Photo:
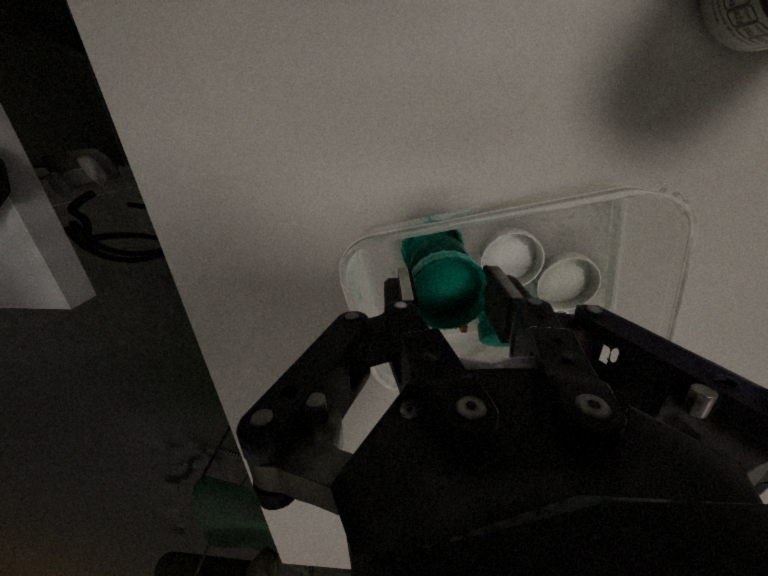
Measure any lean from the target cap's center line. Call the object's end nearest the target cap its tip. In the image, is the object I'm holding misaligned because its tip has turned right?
No
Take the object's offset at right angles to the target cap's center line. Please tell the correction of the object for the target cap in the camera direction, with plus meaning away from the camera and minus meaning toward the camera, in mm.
+7.2 mm
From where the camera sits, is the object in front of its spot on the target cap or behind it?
in front
